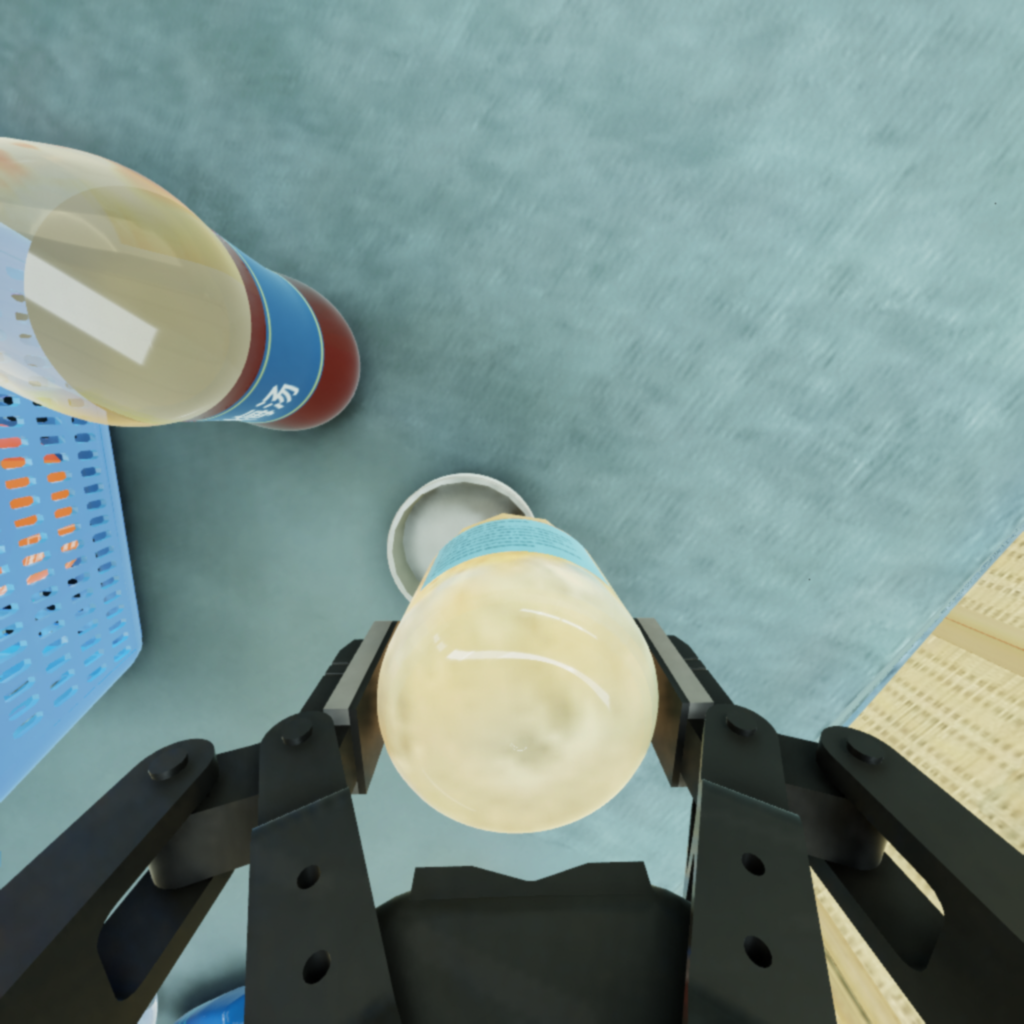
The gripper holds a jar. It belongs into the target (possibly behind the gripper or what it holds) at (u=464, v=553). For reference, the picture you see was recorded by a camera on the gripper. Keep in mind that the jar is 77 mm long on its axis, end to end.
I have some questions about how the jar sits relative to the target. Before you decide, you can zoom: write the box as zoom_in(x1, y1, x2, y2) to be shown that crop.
zoom_in(270, 460, 720, 910)
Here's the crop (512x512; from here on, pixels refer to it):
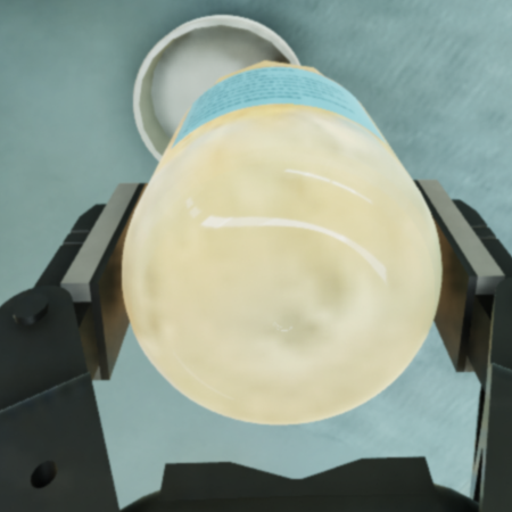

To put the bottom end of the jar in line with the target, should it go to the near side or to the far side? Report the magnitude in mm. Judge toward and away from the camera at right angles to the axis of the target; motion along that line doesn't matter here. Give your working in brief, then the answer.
Leading end at (275, 149), target at (221, 106)
Gap along the axis ≈ 24.4 mm
Pushed straight in, it lands at (274, 124)
Its miss has a component of 12.4 px to the far side
Scale that way ≈ 2.4 px/mm
Offset = 12.4 / 2.4 = 5.2 mm
=> near side, 5.2 mm

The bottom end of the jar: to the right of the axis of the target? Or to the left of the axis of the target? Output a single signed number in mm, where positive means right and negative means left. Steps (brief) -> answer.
Leading end at (275, 149), target at (221, 106)
Gap along the axis ≈ 24.4 mm
Pushed straight in, it lands at (274, 124)
Its miss has a component of 54.8 px right
Scale that way ≈ 2.52 px/mm
Offset = 54.8 / 2.52 = 21.7 mm
=> 21.7

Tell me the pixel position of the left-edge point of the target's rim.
(139, 96)

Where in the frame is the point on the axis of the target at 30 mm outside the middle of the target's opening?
(212, 133)

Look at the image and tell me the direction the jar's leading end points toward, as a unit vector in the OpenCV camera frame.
[-0.02, -0.21, 0.98]

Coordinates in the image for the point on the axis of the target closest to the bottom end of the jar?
(214, 127)
